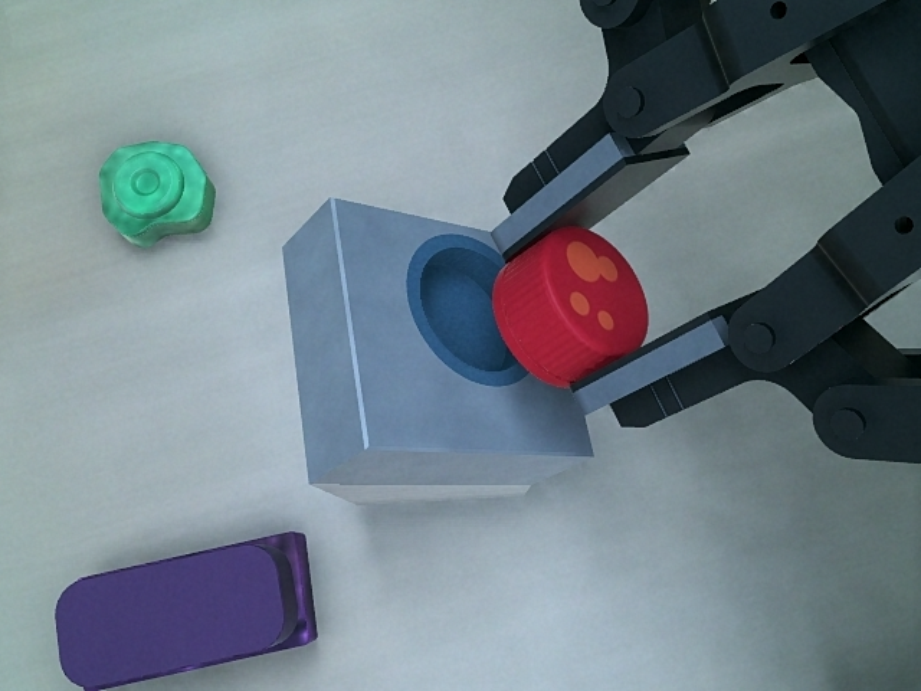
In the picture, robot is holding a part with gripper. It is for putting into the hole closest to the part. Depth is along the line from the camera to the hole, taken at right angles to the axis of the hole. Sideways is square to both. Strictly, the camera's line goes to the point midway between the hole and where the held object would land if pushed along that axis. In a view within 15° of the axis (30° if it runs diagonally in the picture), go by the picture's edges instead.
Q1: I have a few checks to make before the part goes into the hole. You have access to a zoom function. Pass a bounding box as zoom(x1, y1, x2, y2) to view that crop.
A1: zoom(240, 170, 670, 600)
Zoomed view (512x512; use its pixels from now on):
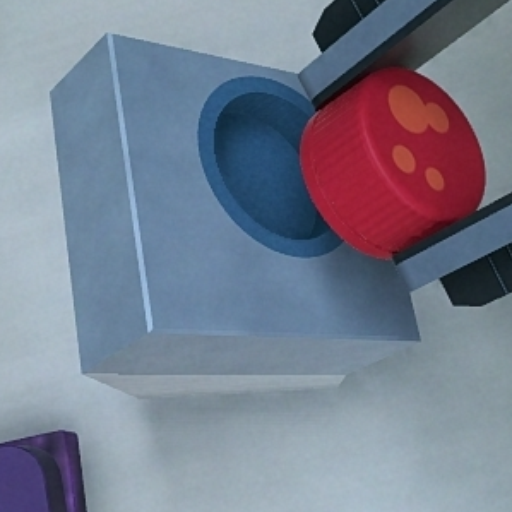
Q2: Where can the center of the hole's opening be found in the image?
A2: (281, 164)
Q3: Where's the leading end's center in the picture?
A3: (365, 181)
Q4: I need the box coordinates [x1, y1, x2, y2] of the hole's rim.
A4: [214, 92, 344, 239]
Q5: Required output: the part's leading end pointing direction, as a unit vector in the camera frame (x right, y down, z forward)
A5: [-0.59, 0.40, 0.70]
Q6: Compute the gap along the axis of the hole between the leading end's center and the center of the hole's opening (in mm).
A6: 27
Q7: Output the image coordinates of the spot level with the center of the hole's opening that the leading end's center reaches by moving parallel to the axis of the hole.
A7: (272, 240)
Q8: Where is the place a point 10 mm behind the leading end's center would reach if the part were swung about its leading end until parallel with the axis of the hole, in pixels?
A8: (404, 157)
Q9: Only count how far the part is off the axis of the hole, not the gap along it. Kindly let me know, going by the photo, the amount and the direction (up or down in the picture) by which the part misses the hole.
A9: Down, 11 mm
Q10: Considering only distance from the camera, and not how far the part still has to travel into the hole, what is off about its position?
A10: It is too close to the camera
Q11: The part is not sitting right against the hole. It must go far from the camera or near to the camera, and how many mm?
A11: Far from the camera, by 14 mm.
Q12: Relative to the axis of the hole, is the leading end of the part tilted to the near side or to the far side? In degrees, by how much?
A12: 1° to the near side
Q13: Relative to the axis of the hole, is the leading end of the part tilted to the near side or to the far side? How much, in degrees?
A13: 1° to the near side
